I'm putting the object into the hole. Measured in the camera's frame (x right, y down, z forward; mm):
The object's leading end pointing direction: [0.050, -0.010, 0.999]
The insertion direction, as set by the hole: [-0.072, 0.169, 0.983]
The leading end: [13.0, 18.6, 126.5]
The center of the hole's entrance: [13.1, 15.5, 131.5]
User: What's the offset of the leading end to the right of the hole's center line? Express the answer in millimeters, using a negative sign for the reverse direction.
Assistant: 0

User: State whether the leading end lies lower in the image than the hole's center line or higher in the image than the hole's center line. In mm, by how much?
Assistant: 4 mm lower

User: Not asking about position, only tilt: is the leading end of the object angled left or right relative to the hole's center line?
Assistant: Right

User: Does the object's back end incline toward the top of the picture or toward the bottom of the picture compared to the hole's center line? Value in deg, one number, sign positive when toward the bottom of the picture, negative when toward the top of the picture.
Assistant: 10.3
